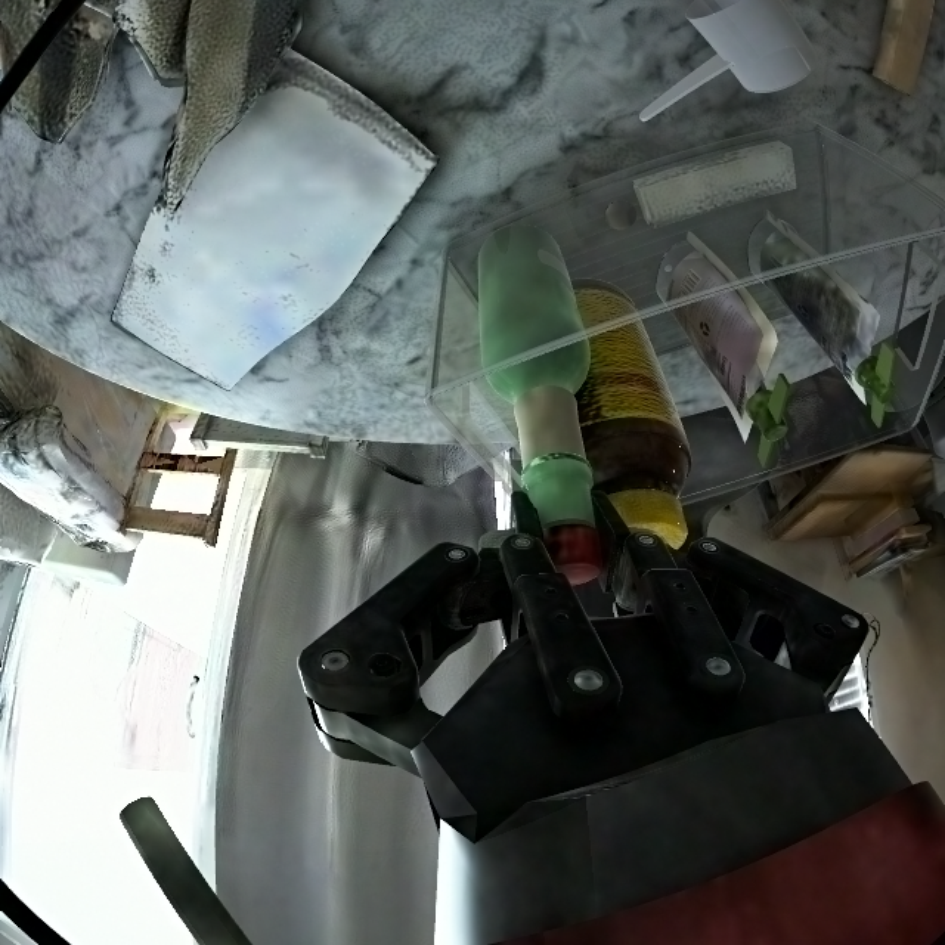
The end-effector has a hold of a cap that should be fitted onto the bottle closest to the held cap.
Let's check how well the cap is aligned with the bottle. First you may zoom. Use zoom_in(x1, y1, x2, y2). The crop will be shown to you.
zoom_in(510, 490, 660, 640)
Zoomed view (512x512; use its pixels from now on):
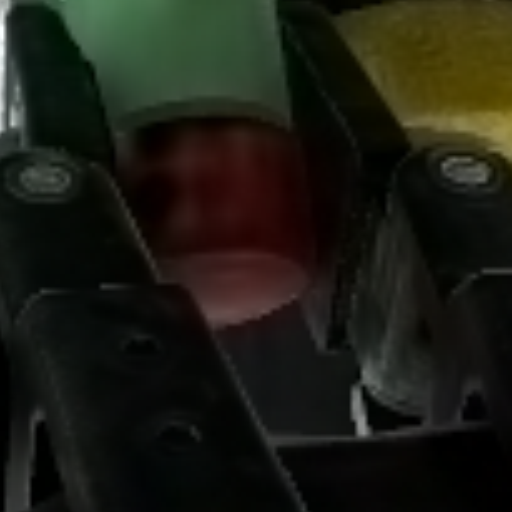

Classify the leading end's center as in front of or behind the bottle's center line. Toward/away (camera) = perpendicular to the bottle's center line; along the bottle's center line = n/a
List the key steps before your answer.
Leading end at (185, 168), bottle at (186, 152)
Gap along the axis ≈ 0.6 mm
Pushed straight on, it lands at (185, 163)
Its miss has a component of 10.7 px away from the viewer
Scale that way ≈ 4.41 px/mm
Offset = 10.7 / 4.41 = 2.4 mm
Final answer: behind

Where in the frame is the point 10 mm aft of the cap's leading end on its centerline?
(196, 261)

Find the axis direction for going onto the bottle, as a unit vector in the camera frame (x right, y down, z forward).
[-0.01, -0.82, 0.57]

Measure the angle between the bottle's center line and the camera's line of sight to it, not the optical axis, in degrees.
64 degrees

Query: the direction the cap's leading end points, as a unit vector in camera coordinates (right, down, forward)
[-0.02, -0.83, 0.56]
